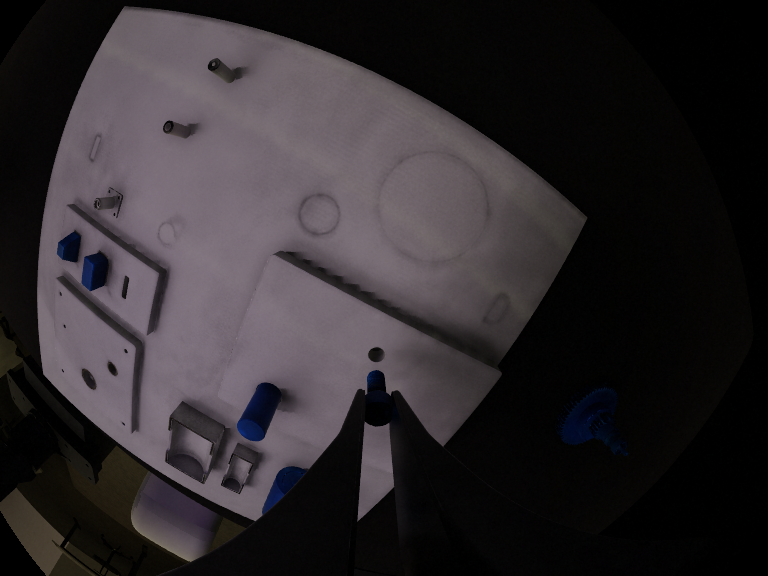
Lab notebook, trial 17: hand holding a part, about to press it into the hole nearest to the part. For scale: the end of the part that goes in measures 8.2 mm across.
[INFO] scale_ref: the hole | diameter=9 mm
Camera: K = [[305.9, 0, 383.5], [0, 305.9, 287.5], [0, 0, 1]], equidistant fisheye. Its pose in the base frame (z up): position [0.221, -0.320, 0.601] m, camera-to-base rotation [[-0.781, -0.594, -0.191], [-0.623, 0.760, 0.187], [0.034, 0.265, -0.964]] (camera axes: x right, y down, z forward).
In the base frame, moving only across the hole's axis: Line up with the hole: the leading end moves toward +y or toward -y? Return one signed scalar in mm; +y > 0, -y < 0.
+2.2
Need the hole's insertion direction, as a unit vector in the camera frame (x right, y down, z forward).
[-0.03, -0.27, 0.96]
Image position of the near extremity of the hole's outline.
[376, 347]
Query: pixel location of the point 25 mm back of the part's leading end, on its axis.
[377, 409]
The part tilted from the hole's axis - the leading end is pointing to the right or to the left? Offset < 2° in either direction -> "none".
none
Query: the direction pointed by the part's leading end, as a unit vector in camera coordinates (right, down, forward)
[-0.05, -0.26, 0.97]
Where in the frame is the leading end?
[375, 376]
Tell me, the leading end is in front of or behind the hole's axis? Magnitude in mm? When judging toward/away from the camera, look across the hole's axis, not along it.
in front, 3.4 mm
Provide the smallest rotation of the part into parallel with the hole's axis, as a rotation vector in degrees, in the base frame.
[-1, 0, 0]
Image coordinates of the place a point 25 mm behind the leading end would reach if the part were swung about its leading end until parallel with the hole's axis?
[376, 410]
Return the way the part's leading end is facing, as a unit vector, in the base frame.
[0.00, 0.02, -1.00]
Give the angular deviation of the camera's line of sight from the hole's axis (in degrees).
28°
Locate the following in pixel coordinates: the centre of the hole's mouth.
[376, 355]
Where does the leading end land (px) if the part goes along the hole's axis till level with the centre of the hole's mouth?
[375, 349]
